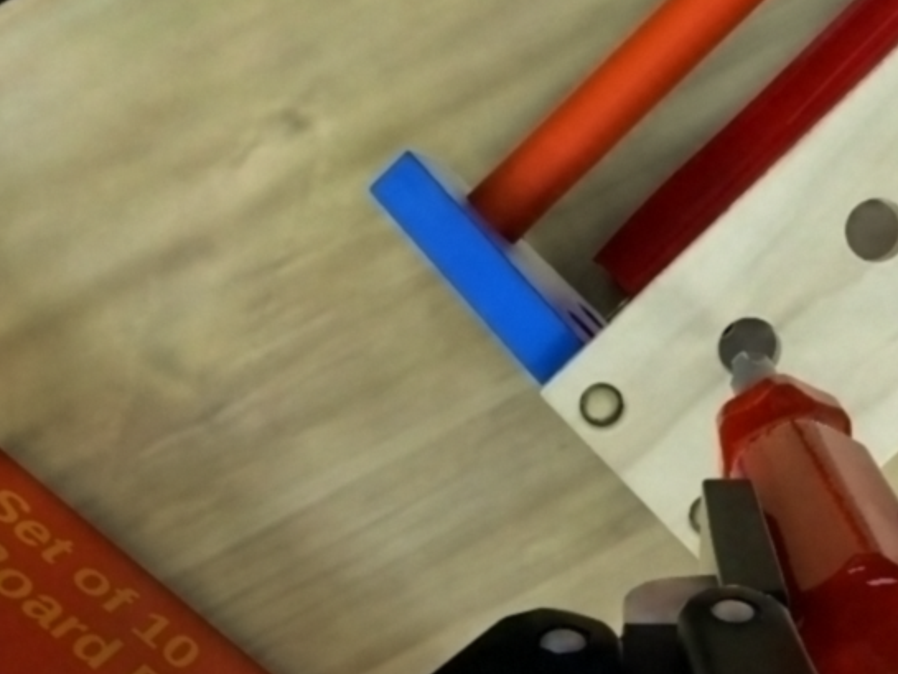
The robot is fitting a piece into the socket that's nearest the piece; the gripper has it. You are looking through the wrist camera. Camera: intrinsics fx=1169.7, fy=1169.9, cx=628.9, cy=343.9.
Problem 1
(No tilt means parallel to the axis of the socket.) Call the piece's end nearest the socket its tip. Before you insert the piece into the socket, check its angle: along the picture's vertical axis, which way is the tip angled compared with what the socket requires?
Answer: Up
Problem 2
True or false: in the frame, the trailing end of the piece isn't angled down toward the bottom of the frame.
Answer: False
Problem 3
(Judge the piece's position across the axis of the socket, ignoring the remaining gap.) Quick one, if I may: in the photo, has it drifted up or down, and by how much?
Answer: Down, 1 mm
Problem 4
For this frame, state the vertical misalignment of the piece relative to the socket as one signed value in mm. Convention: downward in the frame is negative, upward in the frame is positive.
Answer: -1 mm
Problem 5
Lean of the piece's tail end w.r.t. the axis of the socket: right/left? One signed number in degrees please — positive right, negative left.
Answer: 1
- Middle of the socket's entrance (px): (750, 348)
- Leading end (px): (745, 359)
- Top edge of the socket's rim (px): (750, 317)
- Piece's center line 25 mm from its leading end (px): (759, 393)
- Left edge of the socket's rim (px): (718, 348)
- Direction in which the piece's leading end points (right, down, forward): [-0.02, -0.26, 0.96]
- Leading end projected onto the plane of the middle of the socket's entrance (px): (740, 353)
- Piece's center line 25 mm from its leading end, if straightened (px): (757, 374)
